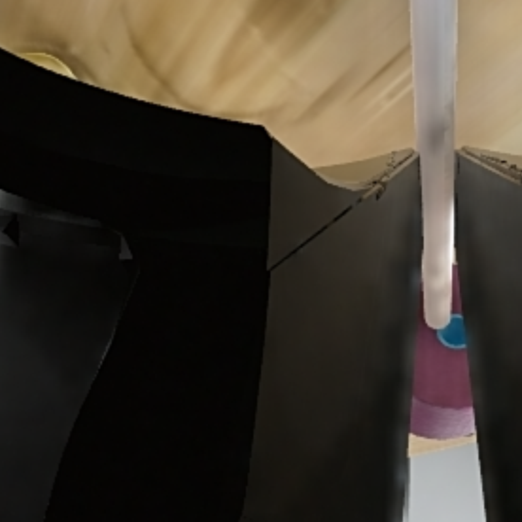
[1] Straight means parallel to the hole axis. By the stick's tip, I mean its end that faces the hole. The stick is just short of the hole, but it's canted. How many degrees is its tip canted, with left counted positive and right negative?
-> -7.9°
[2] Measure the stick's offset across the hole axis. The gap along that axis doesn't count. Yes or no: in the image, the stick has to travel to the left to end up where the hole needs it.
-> No
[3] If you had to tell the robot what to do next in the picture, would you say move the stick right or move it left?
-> I'd say move it right.
